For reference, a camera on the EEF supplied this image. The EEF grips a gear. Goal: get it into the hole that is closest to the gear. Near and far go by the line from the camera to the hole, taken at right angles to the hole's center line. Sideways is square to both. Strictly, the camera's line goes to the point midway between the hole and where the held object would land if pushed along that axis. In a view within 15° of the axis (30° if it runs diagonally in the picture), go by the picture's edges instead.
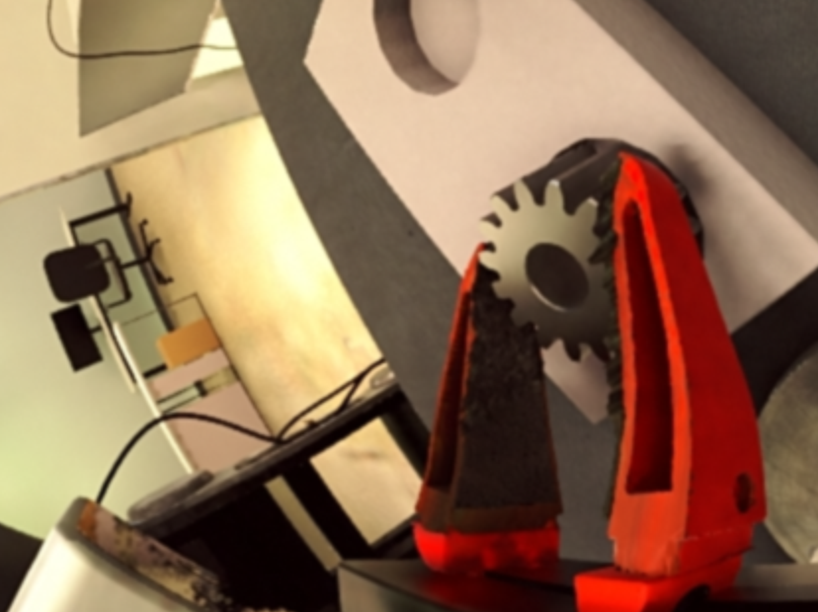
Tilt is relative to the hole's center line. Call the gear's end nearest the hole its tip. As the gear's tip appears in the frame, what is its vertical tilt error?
Tip tilted up
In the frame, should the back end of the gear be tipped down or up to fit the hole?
up
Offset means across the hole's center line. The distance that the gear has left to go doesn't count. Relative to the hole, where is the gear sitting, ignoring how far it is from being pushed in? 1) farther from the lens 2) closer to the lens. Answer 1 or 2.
2
